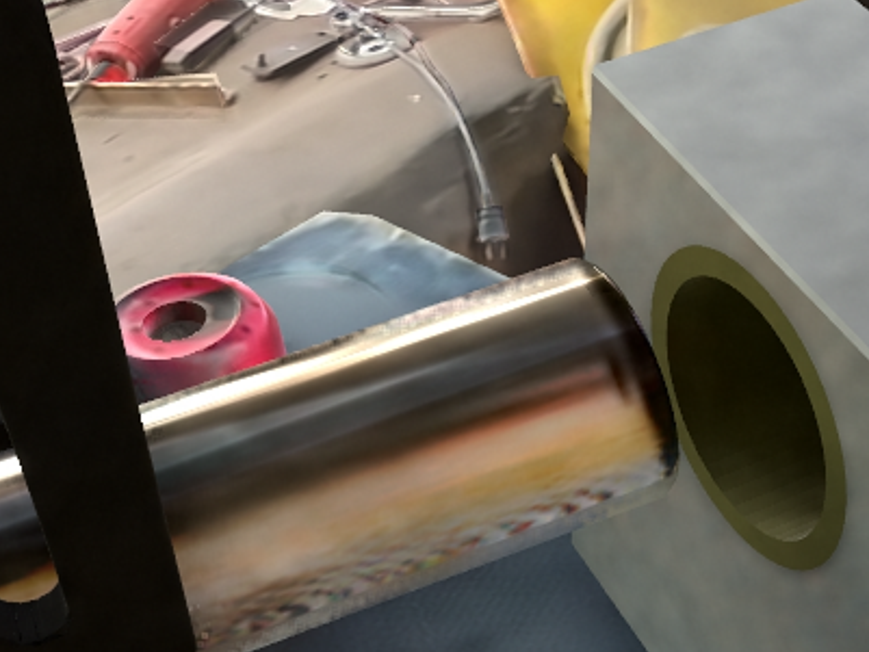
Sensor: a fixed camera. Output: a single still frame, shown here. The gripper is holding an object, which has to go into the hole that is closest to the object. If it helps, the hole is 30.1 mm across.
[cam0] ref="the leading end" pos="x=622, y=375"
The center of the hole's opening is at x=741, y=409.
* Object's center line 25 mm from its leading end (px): x=404, y=456
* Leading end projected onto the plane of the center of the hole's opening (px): x=701, y=345
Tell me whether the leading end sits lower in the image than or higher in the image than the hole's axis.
Higher
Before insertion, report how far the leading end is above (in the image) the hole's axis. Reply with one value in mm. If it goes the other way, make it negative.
7.9
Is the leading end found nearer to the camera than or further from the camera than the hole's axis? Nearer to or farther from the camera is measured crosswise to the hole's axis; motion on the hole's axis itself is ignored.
Further
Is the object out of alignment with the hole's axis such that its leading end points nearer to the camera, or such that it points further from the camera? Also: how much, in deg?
Nearer, 6 deg
